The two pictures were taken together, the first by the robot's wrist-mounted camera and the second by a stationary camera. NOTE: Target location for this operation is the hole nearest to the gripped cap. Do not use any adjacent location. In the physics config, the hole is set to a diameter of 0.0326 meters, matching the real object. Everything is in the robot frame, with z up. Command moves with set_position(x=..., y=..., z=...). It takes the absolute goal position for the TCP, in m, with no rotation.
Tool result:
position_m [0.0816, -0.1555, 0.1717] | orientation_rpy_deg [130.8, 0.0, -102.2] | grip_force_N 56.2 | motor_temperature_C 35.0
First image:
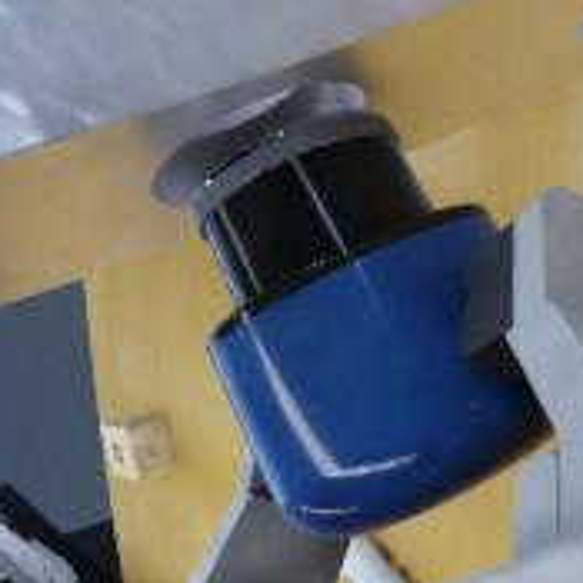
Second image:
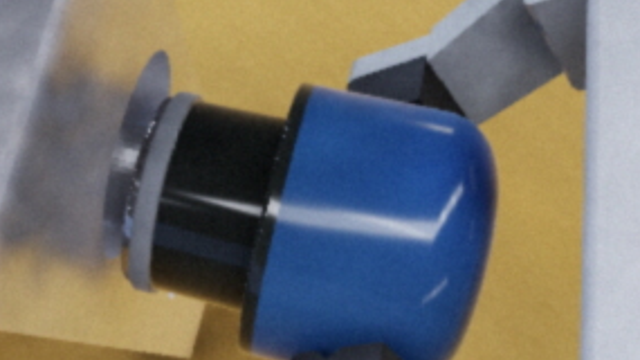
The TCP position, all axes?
[0.0816, -0.1555, 0.1717]
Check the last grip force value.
56.2 N
